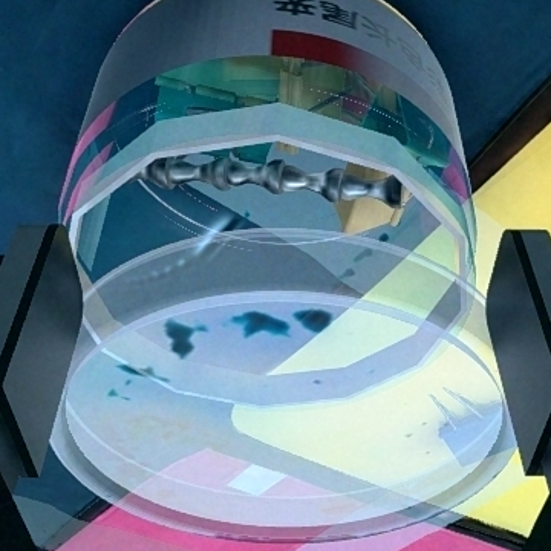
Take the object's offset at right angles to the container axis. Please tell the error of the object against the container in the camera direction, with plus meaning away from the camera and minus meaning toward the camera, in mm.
+9.0 mm
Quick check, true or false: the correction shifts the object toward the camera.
True
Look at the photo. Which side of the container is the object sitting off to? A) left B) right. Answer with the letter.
B
